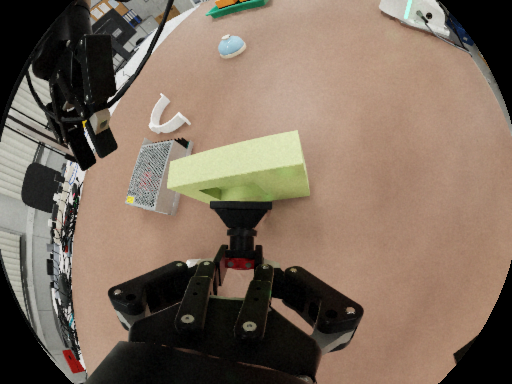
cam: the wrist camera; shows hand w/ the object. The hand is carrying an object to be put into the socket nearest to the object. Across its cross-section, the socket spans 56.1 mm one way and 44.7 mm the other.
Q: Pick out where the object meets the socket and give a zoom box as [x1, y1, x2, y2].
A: [180, 150, 330, 300]
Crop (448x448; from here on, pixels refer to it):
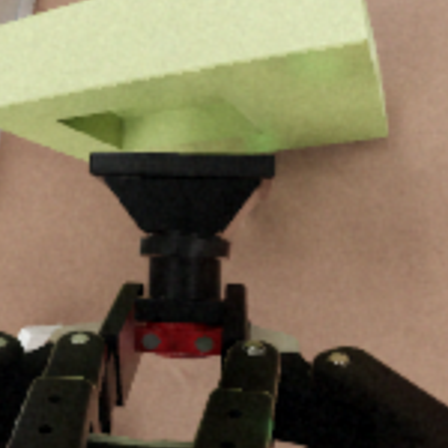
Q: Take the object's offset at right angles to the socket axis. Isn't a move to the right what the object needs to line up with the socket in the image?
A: No
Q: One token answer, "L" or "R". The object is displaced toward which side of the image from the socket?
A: R
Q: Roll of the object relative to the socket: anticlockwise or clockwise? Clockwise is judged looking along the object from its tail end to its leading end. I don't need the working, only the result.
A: Clockwise
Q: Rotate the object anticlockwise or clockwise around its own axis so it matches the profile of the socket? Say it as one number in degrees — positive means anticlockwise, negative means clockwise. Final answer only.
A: 17
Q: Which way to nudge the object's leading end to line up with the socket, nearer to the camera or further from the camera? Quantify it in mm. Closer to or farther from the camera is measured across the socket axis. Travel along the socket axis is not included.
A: Can't tell exactly from this view: somewhere between 2.0 mm further and 17.0 mm further. I'd look again from closer, or from another side.
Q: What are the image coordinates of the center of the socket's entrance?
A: (163, 127)
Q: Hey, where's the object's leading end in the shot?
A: (187, 167)
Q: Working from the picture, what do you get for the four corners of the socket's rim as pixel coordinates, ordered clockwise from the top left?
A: (54, 120), (220, 93), (263, 133), (123, 150)
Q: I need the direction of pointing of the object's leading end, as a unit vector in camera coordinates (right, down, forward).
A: [0.02, -0.96, 0.29]
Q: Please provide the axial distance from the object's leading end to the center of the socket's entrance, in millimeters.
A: 15.8
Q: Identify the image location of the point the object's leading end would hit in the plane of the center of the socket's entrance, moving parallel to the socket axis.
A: (186, 118)
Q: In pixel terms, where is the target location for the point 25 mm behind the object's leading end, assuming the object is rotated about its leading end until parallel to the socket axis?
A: (189, 249)
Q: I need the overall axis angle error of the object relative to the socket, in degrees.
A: 3
